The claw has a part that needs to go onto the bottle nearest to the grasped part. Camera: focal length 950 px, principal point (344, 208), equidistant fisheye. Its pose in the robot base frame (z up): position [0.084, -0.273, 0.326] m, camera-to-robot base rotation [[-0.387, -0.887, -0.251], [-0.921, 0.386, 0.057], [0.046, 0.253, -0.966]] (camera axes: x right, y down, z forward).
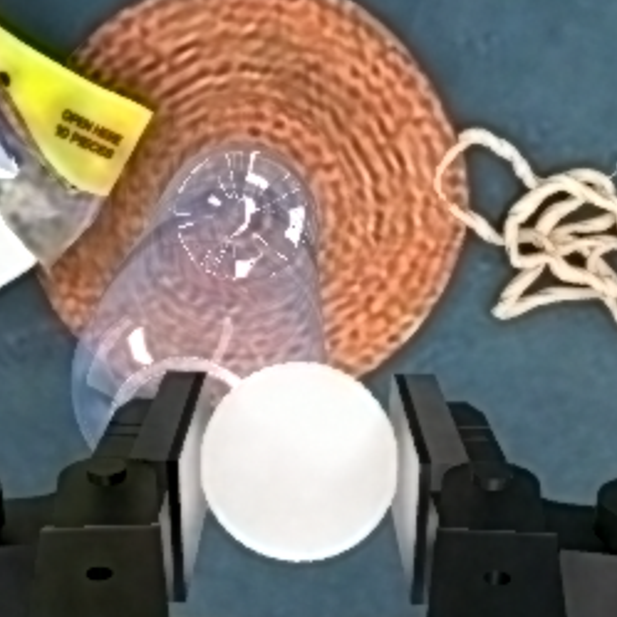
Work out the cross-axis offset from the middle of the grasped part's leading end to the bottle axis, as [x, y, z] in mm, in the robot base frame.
[1.6, 22.5, 0.0]
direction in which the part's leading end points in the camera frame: [-0.04, 0.10, 0.99]
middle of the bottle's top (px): (187, 431)
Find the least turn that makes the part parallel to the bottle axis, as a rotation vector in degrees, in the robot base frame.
[-8, -19, 0]
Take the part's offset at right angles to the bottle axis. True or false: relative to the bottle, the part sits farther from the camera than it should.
False
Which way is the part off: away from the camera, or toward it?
toward
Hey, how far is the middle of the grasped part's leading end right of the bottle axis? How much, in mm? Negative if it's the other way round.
20.1
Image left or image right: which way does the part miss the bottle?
Image right
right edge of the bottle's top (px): (268, 441)
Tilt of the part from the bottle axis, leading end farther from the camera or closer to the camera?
farther
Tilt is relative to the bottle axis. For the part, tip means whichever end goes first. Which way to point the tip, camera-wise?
Toward the camera.
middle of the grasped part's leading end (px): (299, 456)
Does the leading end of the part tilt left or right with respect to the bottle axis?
right
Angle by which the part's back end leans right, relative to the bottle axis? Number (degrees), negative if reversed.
-3
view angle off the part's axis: 9 degrees
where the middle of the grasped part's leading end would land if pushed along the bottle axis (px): (299, 396)
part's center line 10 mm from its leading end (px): (299, 466)
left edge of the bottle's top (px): (107, 420)
